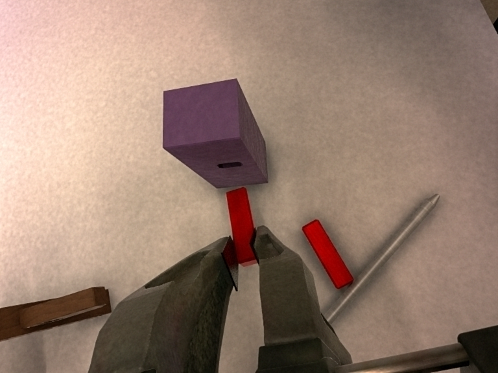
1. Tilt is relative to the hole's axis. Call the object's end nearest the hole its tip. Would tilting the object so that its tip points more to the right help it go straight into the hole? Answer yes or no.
yes
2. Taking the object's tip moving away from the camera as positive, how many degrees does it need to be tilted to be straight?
-14°
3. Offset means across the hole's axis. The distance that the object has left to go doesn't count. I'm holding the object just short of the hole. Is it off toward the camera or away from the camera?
It's off away from the camera.
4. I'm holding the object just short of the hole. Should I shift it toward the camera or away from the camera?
I should shift it toward the camera.
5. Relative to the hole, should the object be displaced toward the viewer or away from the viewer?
Toward the viewer
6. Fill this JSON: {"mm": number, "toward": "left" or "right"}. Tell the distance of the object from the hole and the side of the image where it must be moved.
{"mm": 2.6, "toward": "left"}
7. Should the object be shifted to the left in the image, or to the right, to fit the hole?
It should be shifted to the left.
